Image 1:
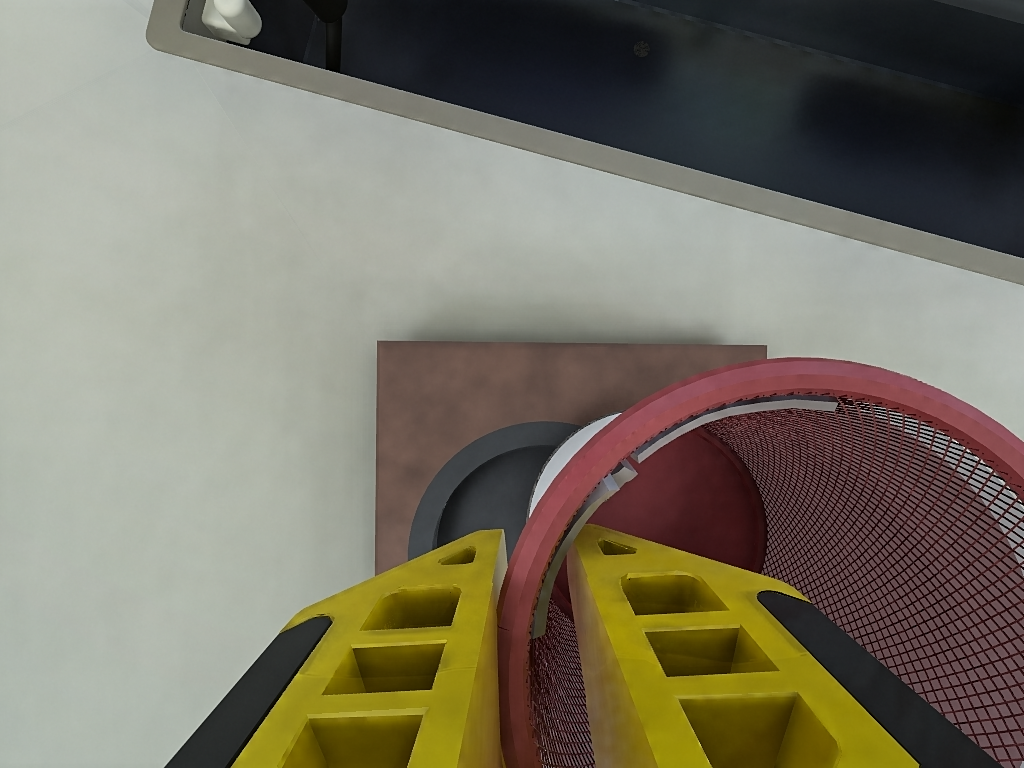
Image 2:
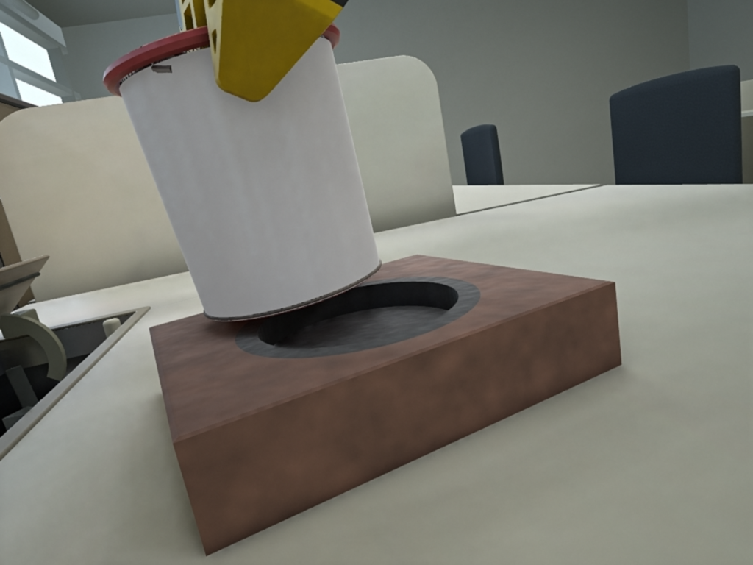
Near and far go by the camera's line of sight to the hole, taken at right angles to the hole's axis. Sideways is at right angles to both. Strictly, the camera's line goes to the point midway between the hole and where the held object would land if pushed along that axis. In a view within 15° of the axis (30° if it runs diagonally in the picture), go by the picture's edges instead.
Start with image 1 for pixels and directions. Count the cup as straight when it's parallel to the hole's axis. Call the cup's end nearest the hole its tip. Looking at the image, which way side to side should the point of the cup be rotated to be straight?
Right
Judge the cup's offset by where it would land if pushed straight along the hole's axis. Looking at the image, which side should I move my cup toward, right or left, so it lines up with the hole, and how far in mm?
Left, 35.8 mm
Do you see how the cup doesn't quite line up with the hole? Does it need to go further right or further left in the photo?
It needs to go further left.
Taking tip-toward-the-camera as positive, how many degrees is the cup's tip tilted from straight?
-4 degrees
